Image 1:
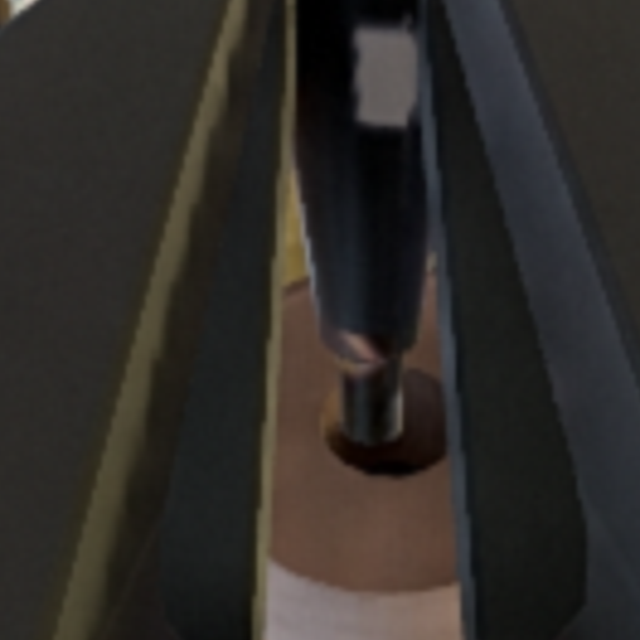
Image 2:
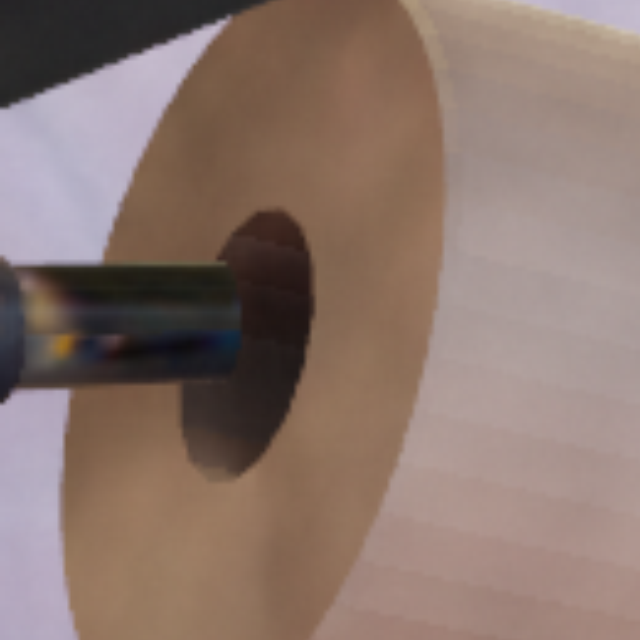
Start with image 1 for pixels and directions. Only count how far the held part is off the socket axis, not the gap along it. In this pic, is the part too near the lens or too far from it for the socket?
Too near
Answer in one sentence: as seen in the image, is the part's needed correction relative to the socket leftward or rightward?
Its needed correction is rightward.
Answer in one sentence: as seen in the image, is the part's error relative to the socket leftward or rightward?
Its error is leftward.
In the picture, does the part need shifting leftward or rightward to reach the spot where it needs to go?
It needs shifting rightward.
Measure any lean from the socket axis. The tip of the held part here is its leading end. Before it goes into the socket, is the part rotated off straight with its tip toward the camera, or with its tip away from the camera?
It's rotated with its tip toward the camera.
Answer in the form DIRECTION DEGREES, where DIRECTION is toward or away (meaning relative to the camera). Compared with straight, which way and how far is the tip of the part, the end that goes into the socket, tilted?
toward 16
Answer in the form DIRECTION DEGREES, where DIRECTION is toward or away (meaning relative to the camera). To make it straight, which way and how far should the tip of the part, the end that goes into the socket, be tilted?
away 16
